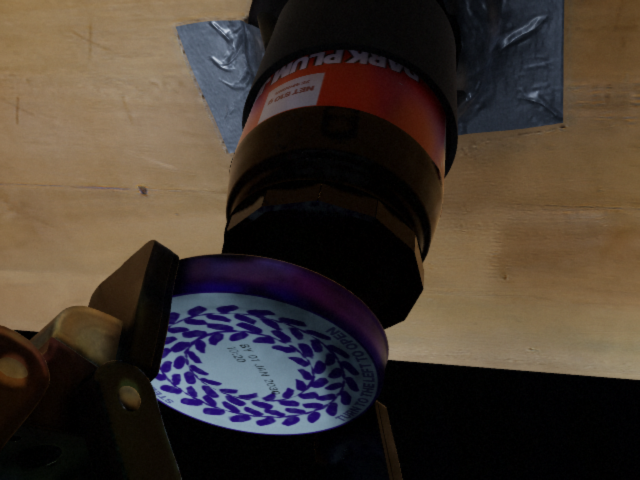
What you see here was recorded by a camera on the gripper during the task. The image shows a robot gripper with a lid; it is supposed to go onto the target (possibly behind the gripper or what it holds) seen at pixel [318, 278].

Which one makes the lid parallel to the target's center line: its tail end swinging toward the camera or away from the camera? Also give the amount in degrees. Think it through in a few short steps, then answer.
If it were straight, the lid would be seen about 56° from end-on
It's seen about 57° from end-on
Its tail end leans 57 - 56 = 1° away from the camera, so its leading end points toward the camera
So: toward, 1 deg
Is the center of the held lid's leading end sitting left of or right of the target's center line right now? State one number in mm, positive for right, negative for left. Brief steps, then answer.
Leading end at (255, 341), target at (318, 278)
Gap along the axis ≈ 30.3 mm
Pushed straight on, it lands at (279, 255)
Its miss has a component of 43.8 px left
Scale that way ≈ 3.45 px/mm
Offset = 43.8 / 3.45 = 12.7 mm
So: -12.7
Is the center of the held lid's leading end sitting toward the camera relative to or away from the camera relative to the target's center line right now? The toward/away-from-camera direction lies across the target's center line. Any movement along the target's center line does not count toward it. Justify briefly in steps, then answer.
Leading end at (255, 341), target at (318, 278)
Gap along the axis ≈ 30.3 mm
Pushed straight on, it lands at (279, 255)
Its miss has a component of 13.6 px toward the camera
Scale that way ≈ 2.28 px/mm
Offset = 13.6 / 2.28 = 6.0 mm
So: toward
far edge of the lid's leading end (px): (244, 403)
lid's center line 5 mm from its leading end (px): (252, 358)
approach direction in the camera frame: [0.15, -0.70, 0.70]
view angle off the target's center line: 49 deg
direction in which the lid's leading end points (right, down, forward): [0.11, -0.72, 0.68]
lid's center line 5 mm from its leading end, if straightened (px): (251, 358)
